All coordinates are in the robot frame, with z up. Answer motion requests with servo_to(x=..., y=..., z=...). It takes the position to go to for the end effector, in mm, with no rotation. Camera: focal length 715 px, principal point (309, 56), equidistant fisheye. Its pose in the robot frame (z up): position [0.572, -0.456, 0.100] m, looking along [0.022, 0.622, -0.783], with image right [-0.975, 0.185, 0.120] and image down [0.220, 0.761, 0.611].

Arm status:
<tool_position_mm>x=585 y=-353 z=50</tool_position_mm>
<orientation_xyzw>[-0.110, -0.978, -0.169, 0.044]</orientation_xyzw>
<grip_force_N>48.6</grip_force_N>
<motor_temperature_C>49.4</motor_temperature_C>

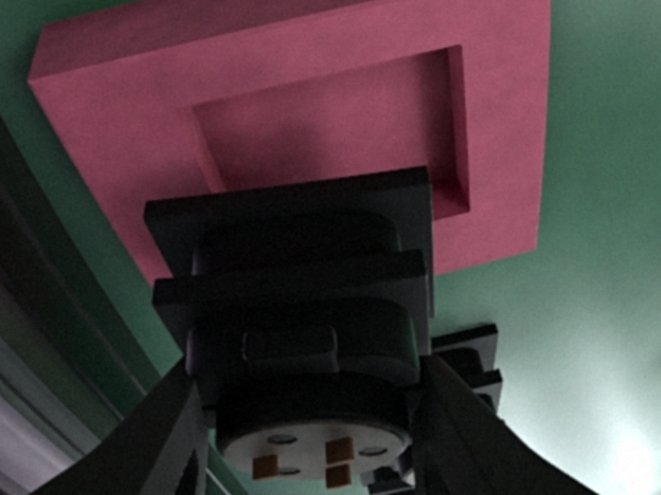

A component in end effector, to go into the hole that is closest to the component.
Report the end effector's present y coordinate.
-353
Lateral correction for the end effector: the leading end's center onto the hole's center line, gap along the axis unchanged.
servo_to(x=576, y=-361, z=50)
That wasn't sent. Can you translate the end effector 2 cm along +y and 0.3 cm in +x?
servo_to(x=588, y=-333, z=50)
